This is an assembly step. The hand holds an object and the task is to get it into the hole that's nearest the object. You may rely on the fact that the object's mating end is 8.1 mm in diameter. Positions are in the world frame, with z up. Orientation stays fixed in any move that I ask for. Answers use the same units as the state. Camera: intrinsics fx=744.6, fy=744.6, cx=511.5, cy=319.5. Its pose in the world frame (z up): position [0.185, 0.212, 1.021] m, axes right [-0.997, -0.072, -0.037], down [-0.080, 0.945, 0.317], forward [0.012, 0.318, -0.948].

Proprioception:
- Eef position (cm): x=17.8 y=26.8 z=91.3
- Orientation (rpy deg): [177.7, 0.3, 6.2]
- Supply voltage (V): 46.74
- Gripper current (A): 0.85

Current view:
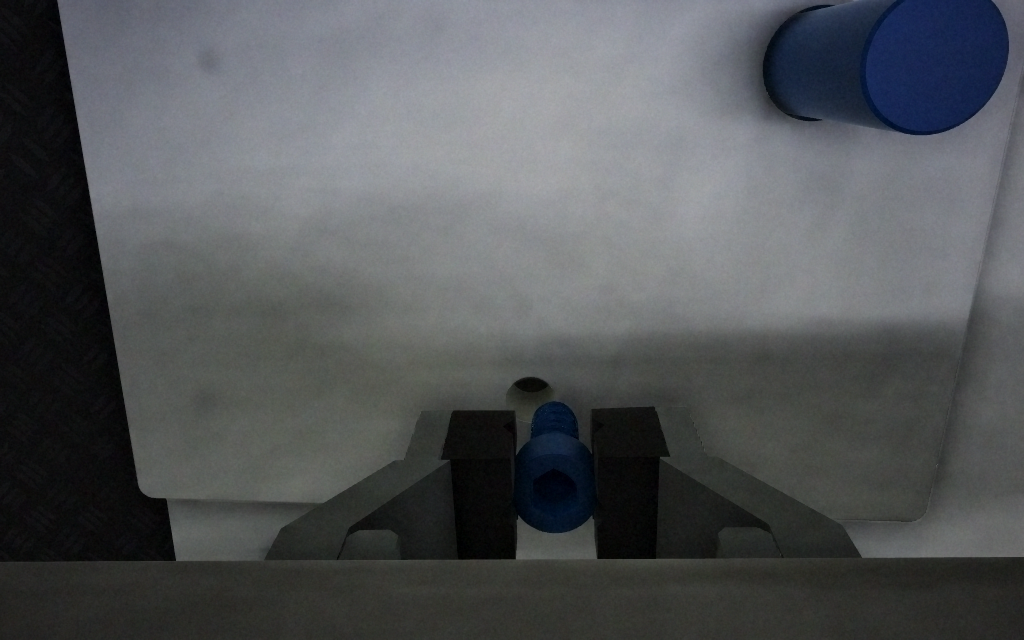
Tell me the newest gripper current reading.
0.85 A
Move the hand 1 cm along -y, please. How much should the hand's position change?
x=0.0 y=-1.0 z=0.0
